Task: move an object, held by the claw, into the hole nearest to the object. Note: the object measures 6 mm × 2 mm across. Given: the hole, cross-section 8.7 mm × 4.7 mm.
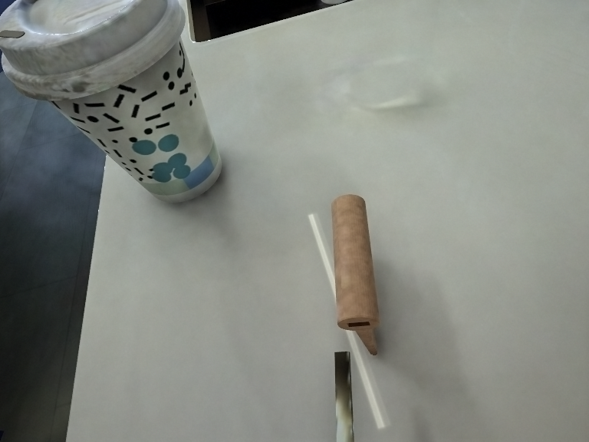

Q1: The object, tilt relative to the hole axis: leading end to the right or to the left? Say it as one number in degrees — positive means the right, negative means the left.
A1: 1
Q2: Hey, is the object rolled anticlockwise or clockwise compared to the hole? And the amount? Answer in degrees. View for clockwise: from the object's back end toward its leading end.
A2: Hard to tell from this view: somewhere between 26° clockwise and 6° anticlockwise. I'd look again from closer, or from another side.
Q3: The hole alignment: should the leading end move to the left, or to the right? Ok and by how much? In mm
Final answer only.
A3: Right, 7.3 mm
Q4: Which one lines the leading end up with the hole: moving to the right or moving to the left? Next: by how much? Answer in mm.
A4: Right, 7.3 mm
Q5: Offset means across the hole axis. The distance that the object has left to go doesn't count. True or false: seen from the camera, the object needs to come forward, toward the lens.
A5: True
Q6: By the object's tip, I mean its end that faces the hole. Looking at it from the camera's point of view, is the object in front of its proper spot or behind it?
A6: behind
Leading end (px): (342, 352)
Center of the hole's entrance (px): (358, 324)
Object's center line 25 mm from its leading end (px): (344, 423)
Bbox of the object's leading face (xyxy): [334, 351, 350, 353]
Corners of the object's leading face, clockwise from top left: (334, 352), (349, 351), (350, 352), (335, 353)
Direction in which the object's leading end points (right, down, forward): [0.05, -0.80, 0.60]
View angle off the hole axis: 72°
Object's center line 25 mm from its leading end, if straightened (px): (346, 424)
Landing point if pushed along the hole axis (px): (341, 330)
